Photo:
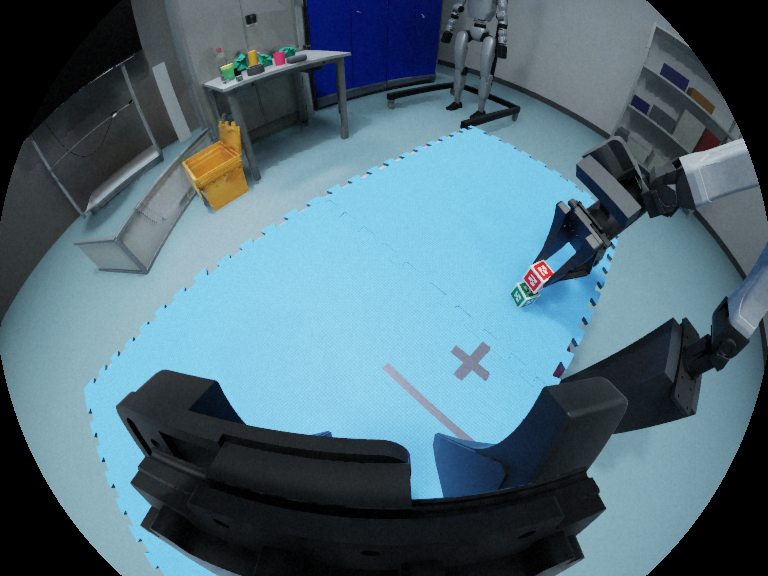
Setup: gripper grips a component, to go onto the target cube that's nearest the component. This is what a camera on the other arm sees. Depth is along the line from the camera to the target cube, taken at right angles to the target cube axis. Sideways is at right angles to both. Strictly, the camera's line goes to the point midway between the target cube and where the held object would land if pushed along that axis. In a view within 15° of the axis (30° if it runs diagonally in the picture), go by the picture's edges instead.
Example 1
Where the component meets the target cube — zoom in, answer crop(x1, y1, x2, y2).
crop(470, 240, 570, 340)
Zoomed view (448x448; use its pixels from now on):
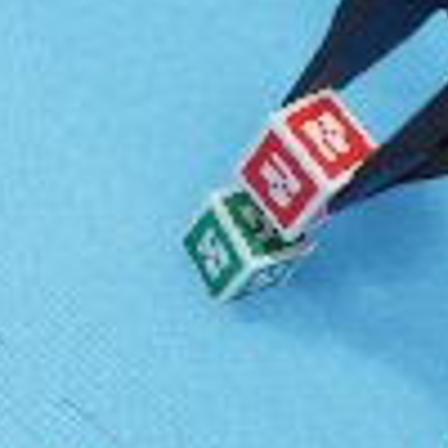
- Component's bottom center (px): [288, 189]
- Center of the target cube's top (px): [263, 219]
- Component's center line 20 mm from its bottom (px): [312, 157]
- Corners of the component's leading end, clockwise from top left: [231, 170], [288, 138], [342, 207], [287, 243]
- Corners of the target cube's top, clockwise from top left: [209, 192], [273, 171], [317, 245], [252, 269]
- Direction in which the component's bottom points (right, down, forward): [0.00, 0.52, 0.85]
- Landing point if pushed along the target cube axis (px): [266, 215]
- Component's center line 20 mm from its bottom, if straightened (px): [313, 157]
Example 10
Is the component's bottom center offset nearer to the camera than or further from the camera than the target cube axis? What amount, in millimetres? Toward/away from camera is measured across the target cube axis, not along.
Can't tell exactly from this view: somewhere between 3.0 mm nearer and 7.0 mm further. I'd look again from closer, or from another side.
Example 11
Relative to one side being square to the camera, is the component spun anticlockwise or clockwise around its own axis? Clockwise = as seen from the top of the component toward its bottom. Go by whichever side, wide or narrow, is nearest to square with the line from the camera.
Clockwise
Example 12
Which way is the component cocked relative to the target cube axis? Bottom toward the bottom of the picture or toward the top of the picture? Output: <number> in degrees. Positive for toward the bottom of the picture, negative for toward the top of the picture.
+1
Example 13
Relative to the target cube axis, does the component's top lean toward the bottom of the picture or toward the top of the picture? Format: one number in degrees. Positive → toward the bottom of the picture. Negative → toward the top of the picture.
-1
